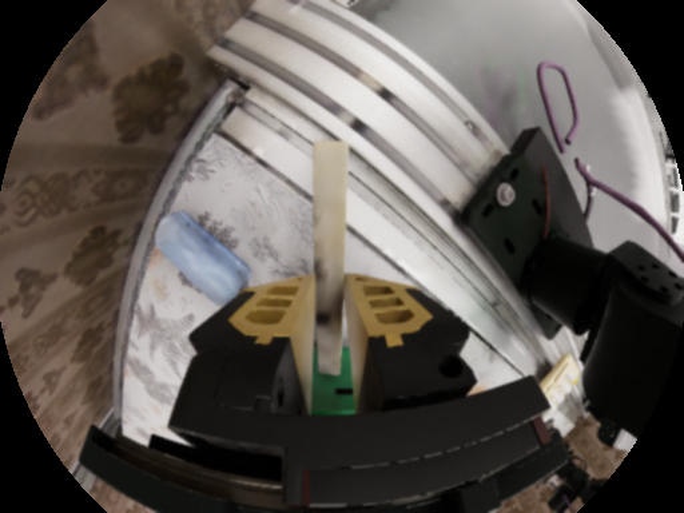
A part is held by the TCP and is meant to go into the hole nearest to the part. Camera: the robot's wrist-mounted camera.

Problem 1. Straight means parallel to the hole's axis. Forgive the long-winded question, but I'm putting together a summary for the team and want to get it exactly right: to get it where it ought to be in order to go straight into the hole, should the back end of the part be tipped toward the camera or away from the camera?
Away
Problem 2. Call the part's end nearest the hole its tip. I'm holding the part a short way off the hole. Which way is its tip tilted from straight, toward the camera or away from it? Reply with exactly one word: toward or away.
away
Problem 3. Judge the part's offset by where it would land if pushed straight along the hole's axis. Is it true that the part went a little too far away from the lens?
Yes
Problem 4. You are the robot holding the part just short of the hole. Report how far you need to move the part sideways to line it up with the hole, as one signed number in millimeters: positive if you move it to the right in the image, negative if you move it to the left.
+13 mm
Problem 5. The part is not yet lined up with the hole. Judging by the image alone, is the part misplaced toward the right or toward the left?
Toward the left
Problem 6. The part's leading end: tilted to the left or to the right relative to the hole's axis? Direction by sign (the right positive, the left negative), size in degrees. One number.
0
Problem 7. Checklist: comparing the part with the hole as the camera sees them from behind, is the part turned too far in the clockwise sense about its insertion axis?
Yes
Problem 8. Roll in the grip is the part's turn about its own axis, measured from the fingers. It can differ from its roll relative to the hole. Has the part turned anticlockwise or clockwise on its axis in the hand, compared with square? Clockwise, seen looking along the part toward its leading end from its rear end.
Clockwise
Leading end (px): (329, 372)
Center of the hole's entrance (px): (349, 391)
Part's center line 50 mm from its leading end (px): (329, 312)
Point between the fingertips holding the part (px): (329, 285)
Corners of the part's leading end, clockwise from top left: (319, 369), (340, 372), (339, 375), (318, 373)
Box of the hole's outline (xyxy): [337, 388, 362, 394]
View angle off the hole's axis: 41°
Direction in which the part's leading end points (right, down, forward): [-0.03, 0.91, 0.42]
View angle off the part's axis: 37°
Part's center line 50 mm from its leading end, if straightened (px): (331, 305)
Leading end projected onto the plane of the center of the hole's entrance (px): (329, 380)
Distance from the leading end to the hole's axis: 16 mm
